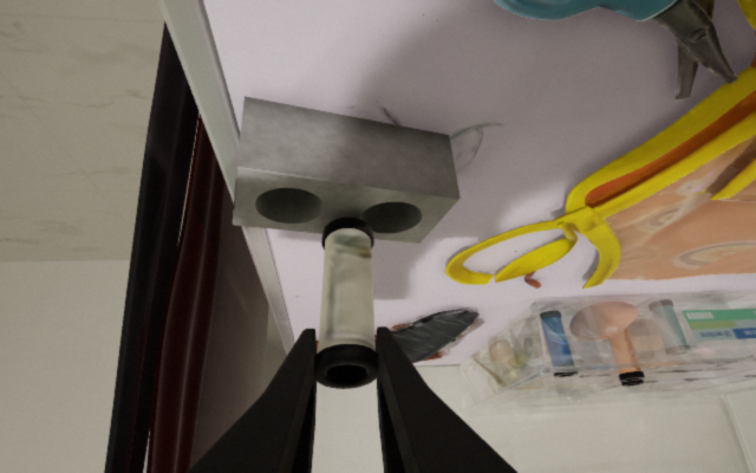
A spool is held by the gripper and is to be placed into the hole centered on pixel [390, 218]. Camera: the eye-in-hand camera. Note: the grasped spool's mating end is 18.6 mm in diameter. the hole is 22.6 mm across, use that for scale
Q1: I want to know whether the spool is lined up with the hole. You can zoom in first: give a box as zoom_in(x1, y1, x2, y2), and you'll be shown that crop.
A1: zoom_in(270, 150, 550, 430)
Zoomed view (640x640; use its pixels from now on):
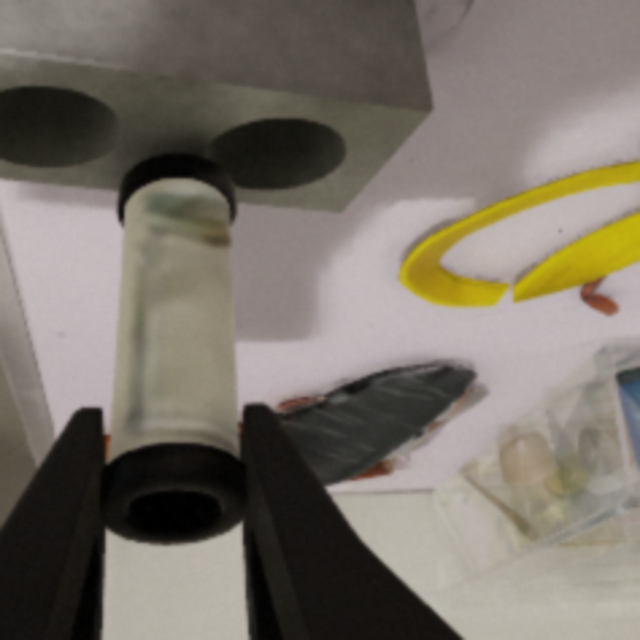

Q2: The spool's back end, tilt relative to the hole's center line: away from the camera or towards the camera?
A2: towards

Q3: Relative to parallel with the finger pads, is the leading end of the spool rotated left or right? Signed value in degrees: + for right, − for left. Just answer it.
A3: -0.4

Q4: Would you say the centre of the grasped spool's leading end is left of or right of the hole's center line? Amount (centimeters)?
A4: left, 1.58 cm

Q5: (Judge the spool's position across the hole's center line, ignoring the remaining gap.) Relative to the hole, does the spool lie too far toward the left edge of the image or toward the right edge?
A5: It lies too far toward the left edge.

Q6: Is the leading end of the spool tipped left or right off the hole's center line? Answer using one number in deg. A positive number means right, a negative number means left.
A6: -0.6

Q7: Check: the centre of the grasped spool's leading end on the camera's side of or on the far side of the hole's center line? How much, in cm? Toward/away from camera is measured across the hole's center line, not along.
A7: far side, 0.28 cm

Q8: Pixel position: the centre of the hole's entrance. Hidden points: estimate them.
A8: [275, 156]

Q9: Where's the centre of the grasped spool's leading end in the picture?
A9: [177, 192]

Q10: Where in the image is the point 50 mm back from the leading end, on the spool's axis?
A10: [185, 485]

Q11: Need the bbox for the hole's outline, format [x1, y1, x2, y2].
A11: [204, 118, 346, 190]

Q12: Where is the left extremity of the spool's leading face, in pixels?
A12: [118, 196]

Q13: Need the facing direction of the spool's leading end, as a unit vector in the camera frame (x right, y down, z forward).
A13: [-0.07, -0.73, 0.68]

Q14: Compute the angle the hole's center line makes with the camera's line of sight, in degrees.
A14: 60.0 degrees

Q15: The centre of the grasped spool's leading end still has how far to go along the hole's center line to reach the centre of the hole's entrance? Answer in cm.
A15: 0.39 cm

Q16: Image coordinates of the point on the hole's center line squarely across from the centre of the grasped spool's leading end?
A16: [277, 178]

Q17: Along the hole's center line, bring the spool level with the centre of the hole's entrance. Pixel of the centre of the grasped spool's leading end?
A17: [176, 171]
